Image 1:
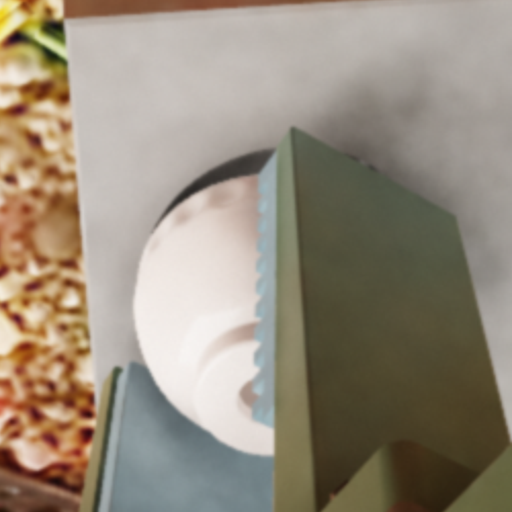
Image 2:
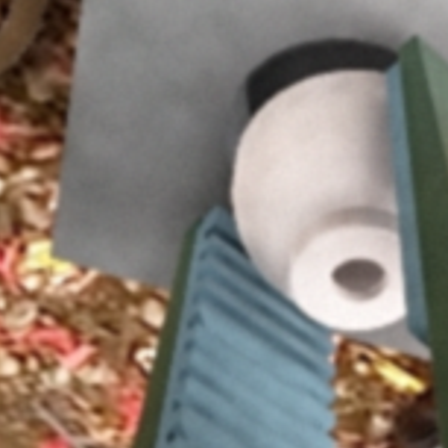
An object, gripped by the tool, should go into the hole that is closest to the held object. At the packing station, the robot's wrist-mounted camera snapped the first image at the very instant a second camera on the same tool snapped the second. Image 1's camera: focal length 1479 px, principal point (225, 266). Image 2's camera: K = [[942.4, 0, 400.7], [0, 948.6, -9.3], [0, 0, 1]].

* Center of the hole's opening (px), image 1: (283, 266)
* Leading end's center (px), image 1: (272, 287)
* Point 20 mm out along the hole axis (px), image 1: (308, 362)
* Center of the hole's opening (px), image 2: (344, 147)
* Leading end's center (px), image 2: (354, 168)
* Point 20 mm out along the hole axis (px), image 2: (323, 231)
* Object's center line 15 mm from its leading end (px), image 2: (356, 239)
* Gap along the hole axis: 4.5 mm
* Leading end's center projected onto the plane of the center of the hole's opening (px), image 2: (358, 151)
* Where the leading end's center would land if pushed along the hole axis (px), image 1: (267, 267)
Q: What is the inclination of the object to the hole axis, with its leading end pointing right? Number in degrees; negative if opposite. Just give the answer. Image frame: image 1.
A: 9
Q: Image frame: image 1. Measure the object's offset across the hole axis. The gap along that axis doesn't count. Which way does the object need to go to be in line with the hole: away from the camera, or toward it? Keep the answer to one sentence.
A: It needs to go away from the camera.
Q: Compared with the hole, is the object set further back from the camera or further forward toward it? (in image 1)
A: Further forward
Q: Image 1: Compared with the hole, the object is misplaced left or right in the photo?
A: Left
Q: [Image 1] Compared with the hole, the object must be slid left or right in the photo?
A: Right
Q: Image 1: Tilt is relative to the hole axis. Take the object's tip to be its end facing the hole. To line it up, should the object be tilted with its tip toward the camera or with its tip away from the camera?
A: Tilt it 3° with its tip toward the camera.
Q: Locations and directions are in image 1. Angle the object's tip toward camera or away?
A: toward
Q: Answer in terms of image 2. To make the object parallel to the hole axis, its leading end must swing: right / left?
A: Right
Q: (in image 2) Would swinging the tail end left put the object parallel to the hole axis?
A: Yes
